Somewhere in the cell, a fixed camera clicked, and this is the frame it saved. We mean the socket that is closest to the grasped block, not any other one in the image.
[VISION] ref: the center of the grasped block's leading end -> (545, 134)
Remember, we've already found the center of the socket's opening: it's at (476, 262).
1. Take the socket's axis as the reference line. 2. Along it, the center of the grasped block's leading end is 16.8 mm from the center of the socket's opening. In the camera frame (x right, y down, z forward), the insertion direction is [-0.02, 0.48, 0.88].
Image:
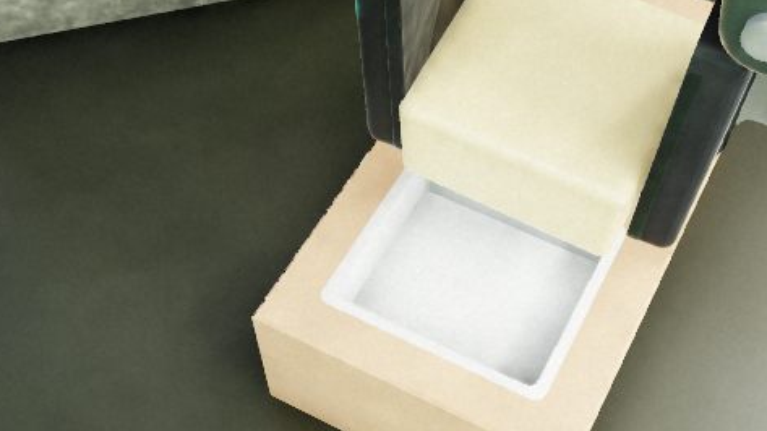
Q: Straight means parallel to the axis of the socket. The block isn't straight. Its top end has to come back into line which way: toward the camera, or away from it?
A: away
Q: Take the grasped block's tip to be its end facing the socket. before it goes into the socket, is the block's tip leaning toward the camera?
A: no
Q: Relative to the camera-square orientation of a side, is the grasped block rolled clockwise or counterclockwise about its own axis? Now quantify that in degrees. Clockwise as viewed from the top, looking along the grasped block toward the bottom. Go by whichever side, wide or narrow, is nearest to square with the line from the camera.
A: 16 deg clockwise
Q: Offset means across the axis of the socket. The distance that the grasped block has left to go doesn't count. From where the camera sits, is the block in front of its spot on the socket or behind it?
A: behind
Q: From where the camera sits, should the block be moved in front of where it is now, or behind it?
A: in front
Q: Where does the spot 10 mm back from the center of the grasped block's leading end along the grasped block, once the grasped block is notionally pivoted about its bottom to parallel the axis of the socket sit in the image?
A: (556, 84)
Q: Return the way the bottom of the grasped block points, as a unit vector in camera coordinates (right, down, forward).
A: [0.04, 0.35, 0.94]
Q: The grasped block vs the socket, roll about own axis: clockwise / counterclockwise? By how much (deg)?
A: 1 deg clockwise
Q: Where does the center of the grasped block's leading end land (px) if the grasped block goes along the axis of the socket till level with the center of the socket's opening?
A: (530, 204)
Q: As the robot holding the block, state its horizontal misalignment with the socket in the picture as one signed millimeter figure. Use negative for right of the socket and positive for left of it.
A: -6.5 mm
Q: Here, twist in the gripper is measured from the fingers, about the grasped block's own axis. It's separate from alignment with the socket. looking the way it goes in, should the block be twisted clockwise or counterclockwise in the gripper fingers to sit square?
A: counterclockwise
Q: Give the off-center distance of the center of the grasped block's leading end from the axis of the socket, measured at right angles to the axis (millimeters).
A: 14.5
